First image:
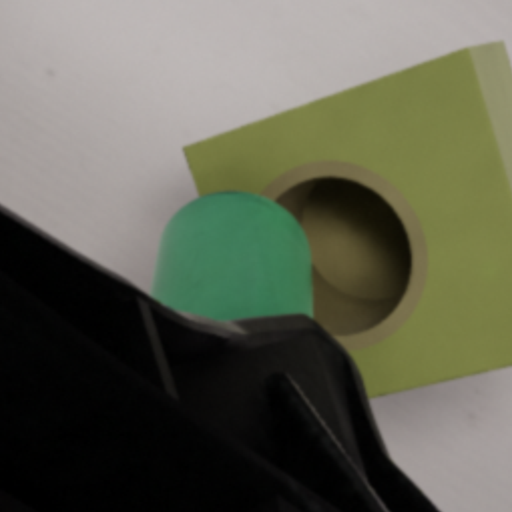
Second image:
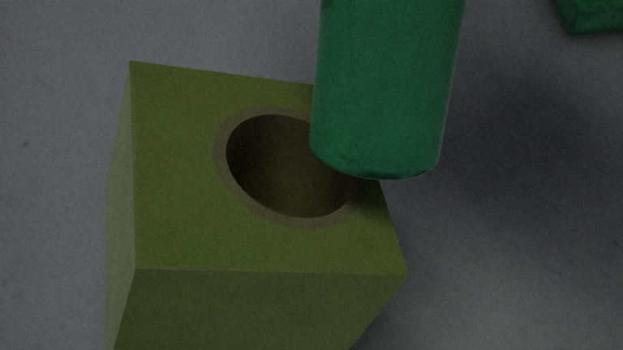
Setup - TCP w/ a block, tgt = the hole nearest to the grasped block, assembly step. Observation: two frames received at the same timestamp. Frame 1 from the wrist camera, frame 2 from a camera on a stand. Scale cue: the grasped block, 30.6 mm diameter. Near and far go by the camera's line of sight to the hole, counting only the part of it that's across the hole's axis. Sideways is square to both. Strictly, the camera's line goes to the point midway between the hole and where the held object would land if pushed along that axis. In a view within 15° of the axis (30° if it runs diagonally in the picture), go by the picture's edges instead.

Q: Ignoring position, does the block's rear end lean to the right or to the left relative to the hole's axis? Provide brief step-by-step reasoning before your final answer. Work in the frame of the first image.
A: Leading end at (234,255)
20 mm back along its center line: (230,312)
If it were straight, that would be at (196,277)
The difference has a component of 29.4 px to the right
At about 5.14 px/mm, that's 29.4 / 5.14 = 5.7 mm
Its rear end leans asin(5.7 / 20) = 17° that way, so its leading end points to the left
Answer: right
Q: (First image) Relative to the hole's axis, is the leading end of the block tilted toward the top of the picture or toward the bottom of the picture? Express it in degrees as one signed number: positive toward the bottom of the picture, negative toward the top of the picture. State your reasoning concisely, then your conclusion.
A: Leading end at (234,255)
20 mm back along its center line: (230,312)
If it were straight, that would be at (196,277)
The difference has a component of 35.0 px toward the bottom of the picture
At about 5.31 px/mm, that's 35.0 / 5.31 = 6.6 mm
Its rear end leans asin(6.6 / 20) = 19° that way, so its leading end points toward the top of the picture
Answer: -19
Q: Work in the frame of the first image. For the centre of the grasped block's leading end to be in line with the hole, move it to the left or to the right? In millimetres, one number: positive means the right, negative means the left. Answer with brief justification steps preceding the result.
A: Leading end at (234,255), hole at (331,257)
Gap along the axis ≈ 13.9 mm
Pushed straight in, it lands at (257,242)
Its miss has a component of 74.8 px to the left
Scale that way ≈ 4.66 px/mm
Offset = 74.8 / 4.66 = 16.1 mm
Answer: +16.1
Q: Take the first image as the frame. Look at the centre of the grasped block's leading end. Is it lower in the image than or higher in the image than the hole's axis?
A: higher
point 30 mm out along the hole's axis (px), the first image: (287,290)
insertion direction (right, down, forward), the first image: [0.35, -0.25, 0.90]
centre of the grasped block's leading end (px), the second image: (372,153)
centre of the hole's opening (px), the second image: (291,163)
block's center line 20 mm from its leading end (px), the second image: (383,70)
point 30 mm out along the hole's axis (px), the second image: (334,73)
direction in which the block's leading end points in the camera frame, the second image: [-0.08, 0.90, 0.44]
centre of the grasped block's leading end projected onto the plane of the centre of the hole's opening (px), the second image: (350,190)
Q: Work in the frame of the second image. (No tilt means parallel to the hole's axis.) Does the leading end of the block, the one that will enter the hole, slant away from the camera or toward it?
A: toward
